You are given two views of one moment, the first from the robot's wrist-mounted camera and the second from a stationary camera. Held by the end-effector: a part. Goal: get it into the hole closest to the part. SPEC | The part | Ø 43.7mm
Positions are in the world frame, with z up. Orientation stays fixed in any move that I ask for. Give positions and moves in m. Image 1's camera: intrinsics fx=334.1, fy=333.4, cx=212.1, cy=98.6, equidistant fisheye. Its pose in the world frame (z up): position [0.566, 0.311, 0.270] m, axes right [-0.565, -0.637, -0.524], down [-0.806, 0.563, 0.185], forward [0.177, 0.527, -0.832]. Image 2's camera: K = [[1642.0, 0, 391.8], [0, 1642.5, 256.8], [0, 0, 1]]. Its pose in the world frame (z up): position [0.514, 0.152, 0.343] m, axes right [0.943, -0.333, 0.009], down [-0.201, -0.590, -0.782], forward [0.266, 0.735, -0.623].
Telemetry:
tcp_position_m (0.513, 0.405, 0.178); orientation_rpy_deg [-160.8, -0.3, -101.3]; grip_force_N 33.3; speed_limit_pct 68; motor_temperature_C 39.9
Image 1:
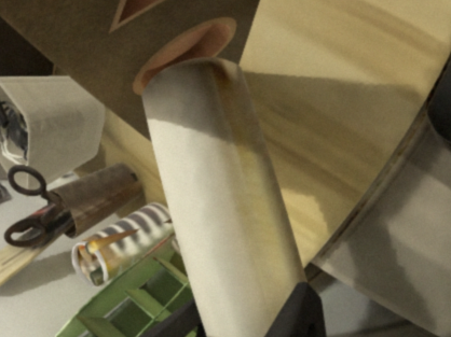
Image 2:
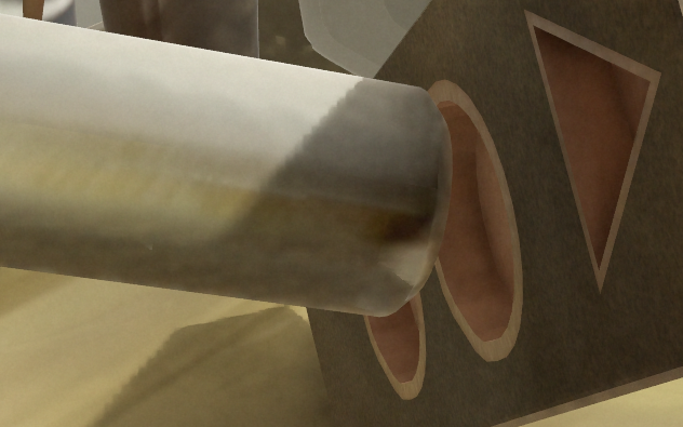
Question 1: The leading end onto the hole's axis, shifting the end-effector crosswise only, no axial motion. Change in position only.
(0.000, 0.000, -0.007)
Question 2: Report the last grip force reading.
33.3 N
